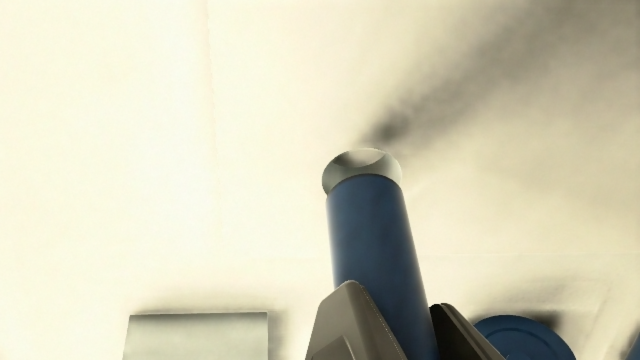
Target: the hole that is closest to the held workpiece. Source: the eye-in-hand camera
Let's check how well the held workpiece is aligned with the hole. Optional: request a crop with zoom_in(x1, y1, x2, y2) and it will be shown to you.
zoom_in(110, 20, 450, 360)
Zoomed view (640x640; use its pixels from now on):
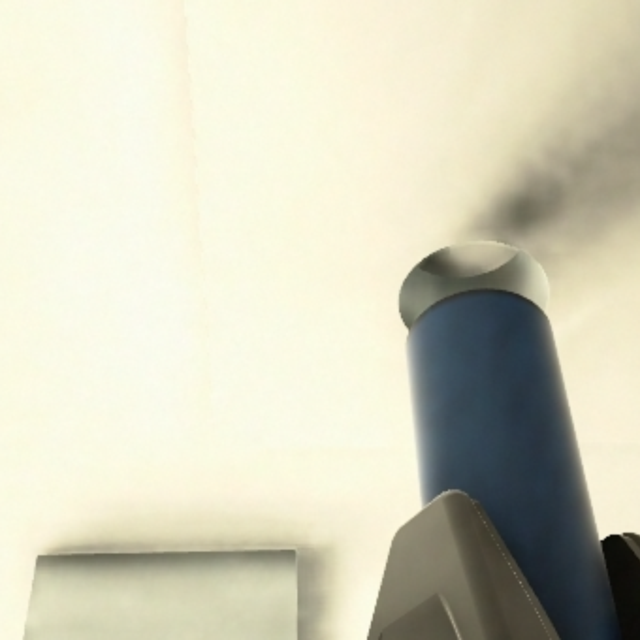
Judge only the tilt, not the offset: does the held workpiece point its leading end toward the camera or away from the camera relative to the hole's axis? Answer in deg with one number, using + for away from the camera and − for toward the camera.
0
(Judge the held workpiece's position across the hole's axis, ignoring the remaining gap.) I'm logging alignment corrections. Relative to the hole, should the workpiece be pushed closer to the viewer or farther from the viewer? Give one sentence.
It should be pushed farther from the viewer.
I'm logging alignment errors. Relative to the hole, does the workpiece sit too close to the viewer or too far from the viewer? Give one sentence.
It sits too close to the viewer.
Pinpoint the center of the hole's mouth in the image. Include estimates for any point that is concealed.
(473, 300)
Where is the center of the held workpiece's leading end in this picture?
(478, 342)
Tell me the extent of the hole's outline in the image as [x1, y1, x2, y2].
[399, 241, 548, 353]
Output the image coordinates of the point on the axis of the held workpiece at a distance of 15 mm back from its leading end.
(495, 445)
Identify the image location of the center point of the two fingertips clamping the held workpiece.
(513, 528)
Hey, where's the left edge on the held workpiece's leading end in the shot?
(405, 353)
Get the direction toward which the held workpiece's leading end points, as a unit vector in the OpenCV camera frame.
[-0.06, -0.66, 0.75]
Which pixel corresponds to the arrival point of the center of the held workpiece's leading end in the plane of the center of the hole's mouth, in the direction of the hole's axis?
(468, 273)
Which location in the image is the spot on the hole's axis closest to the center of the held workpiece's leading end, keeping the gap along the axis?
(484, 368)
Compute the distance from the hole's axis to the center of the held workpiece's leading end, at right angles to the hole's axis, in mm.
4
